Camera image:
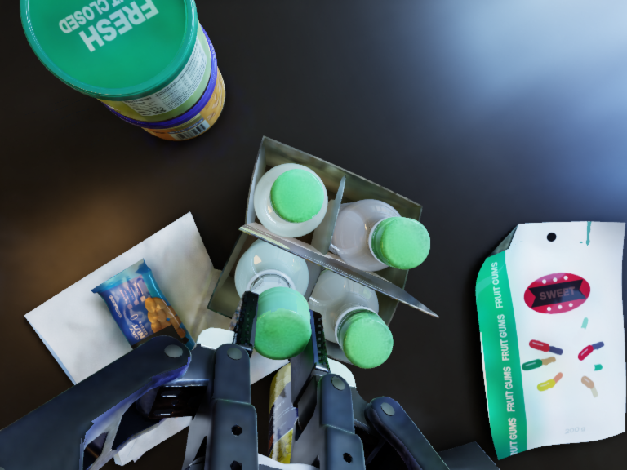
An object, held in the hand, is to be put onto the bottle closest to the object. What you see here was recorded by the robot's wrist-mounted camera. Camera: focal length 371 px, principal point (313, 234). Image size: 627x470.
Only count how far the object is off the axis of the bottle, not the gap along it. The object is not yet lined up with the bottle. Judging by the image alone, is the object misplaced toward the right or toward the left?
Toward the right

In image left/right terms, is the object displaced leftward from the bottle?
No

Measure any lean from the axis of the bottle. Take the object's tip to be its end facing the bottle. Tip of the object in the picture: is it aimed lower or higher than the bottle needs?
higher

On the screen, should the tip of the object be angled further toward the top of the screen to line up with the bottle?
No

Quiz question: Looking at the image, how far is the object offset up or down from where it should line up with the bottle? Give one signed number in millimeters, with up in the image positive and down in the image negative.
-1 mm
